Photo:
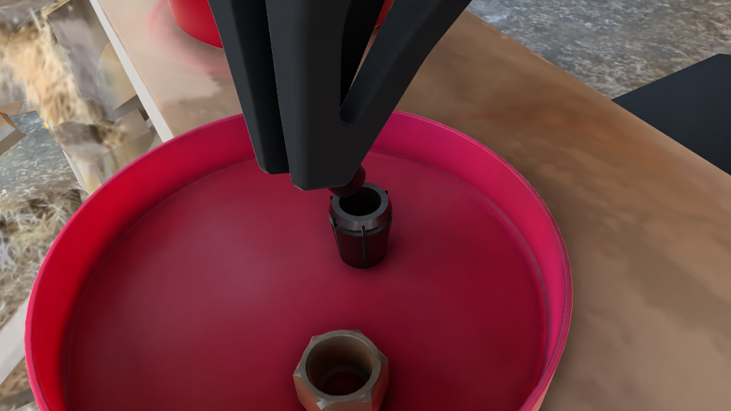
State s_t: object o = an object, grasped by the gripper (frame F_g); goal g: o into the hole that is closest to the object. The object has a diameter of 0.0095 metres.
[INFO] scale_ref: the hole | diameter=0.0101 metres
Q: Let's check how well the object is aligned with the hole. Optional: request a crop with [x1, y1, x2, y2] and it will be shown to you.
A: [300, 130, 410, 240]
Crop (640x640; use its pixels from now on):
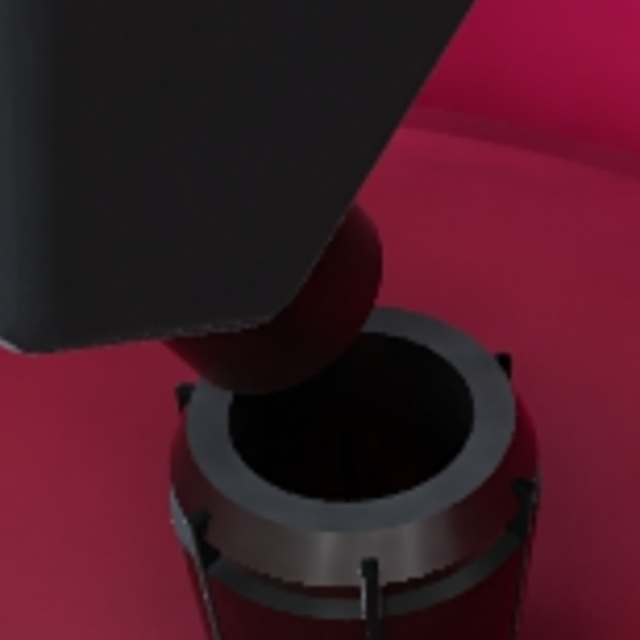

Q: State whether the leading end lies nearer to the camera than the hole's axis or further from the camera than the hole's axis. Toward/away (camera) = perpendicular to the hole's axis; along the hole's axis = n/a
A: further

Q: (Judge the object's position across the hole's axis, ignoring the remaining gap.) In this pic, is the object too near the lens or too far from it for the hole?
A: Too far

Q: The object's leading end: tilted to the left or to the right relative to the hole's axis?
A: right

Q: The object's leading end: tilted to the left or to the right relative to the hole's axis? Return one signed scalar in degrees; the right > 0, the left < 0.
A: 25.9

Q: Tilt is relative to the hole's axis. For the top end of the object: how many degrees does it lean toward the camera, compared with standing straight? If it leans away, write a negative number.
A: +16.2°

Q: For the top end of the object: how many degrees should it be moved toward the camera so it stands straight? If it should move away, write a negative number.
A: -16.2°
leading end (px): (283, 293)
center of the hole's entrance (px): (351, 415)
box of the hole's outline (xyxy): [227, 332, 474, 502]
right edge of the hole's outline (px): (475, 406)
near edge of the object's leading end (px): (302, 389)
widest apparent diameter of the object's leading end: 235 px
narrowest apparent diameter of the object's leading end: 177 px
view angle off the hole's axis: 46.5°
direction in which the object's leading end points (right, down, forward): [0.45, 0.42, 0.79]
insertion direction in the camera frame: [0.04, 0.72, 0.69]
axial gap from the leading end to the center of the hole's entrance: 5 mm
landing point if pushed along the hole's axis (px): (289, 377)
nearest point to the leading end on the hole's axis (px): (345, 331)
